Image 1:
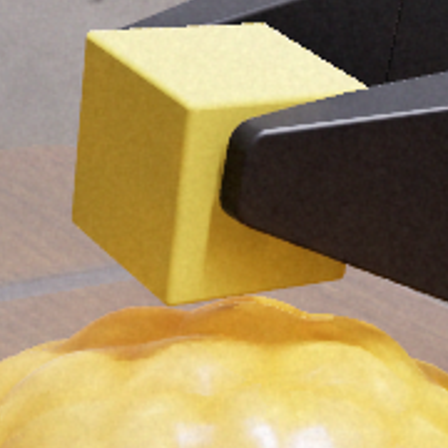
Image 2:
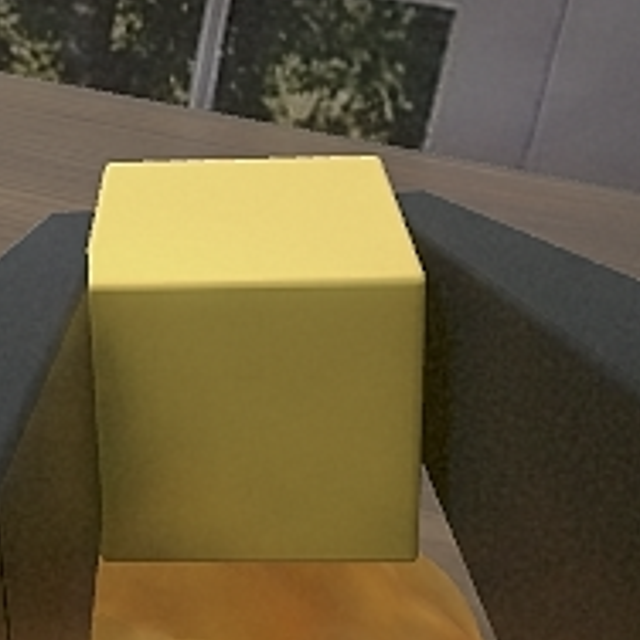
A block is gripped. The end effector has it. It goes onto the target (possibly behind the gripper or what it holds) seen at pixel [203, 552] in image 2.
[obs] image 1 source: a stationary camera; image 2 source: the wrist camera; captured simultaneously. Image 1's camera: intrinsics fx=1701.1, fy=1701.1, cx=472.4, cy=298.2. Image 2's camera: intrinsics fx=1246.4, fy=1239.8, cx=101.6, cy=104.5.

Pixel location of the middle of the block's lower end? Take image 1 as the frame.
[207, 251]

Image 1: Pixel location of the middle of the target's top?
[240, 307]

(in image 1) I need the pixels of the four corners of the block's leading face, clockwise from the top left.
[68, 222], [241, 201], [346, 281], [166, 309]

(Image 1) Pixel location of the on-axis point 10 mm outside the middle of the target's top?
[237, 229]

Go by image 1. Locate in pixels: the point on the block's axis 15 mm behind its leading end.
[220, 137]

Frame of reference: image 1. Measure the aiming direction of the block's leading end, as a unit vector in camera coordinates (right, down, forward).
[-0.17, 0.89, 0.42]

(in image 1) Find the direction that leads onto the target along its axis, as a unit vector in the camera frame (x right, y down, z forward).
[0.00, 0.96, 0.30]

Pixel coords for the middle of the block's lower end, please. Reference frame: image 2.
[252, 472]

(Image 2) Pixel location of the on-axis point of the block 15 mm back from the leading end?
[248, 317]

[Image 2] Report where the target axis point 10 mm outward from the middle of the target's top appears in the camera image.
[225, 451]

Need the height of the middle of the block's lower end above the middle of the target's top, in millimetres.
6.9

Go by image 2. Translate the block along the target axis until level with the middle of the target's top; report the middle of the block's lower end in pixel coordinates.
[237, 540]

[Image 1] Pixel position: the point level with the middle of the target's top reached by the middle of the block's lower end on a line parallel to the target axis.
[209, 306]

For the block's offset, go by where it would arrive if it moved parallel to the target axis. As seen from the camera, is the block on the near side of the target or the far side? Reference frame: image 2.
far

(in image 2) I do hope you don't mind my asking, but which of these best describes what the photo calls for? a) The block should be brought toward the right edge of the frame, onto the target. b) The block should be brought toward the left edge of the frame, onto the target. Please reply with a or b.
b

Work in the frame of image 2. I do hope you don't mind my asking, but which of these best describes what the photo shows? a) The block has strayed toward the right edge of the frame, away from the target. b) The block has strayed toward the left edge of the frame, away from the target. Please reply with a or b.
a

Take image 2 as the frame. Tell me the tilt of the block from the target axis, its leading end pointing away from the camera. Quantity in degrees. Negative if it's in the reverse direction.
4.5

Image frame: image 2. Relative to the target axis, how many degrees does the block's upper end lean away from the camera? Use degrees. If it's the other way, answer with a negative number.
-4.5

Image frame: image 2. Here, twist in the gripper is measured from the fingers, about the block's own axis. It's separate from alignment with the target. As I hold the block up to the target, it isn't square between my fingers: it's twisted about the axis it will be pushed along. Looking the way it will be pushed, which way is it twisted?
Clockwise

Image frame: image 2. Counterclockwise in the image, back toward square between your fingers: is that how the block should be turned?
Yes

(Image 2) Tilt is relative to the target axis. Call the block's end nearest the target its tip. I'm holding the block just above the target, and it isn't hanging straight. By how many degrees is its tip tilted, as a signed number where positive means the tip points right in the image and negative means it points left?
11.6°

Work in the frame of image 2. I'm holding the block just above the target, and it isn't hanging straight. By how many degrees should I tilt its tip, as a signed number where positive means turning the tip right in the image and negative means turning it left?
-11.6°
